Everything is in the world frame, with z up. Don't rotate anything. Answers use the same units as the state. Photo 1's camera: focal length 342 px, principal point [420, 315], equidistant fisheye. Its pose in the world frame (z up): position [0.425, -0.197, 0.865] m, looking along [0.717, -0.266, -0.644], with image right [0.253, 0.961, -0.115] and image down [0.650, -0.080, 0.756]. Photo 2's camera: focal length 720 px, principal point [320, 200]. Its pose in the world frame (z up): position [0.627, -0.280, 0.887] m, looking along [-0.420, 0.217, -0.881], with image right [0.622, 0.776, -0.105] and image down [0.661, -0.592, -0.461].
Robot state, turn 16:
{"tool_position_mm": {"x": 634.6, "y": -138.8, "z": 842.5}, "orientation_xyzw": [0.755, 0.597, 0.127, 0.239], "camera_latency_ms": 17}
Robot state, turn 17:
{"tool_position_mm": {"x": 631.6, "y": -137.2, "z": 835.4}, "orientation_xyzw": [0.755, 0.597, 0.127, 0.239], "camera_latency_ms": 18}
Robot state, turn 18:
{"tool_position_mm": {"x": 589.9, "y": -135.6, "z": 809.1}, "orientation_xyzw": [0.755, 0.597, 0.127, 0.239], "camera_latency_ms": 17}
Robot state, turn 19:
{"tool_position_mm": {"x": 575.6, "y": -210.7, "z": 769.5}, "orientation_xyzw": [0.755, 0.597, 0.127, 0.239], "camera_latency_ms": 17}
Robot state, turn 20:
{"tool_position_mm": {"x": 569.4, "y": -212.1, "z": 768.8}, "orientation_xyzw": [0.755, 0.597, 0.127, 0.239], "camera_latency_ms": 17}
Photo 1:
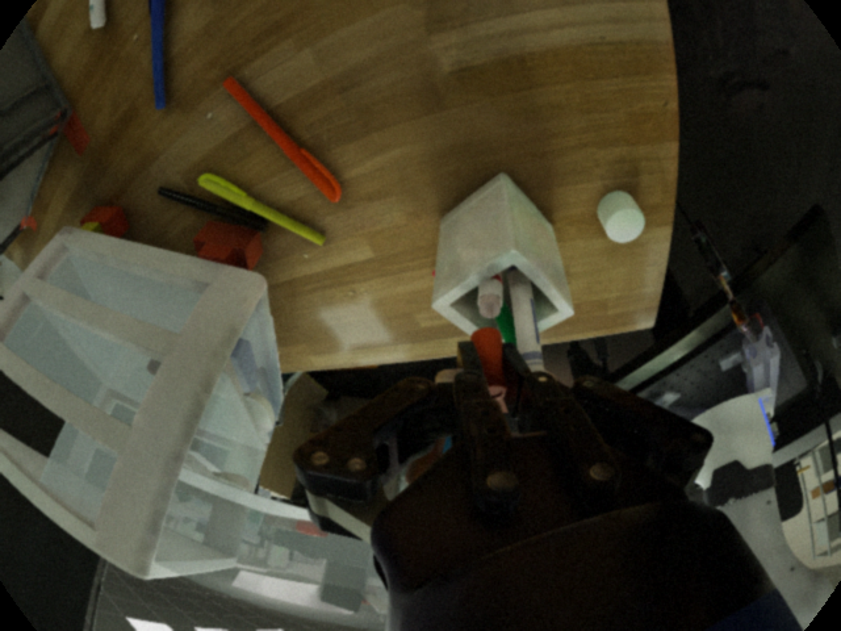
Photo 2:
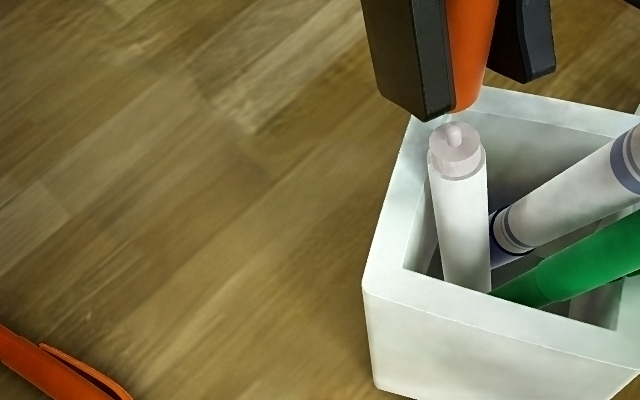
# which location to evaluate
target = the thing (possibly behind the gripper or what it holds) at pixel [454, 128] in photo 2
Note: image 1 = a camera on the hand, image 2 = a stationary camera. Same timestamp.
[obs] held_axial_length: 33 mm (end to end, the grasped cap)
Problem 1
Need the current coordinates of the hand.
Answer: {"x": 569.4, "y": -212.1, "z": 768.8}
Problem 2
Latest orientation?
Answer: [0.755, 0.597, 0.127, 0.239]
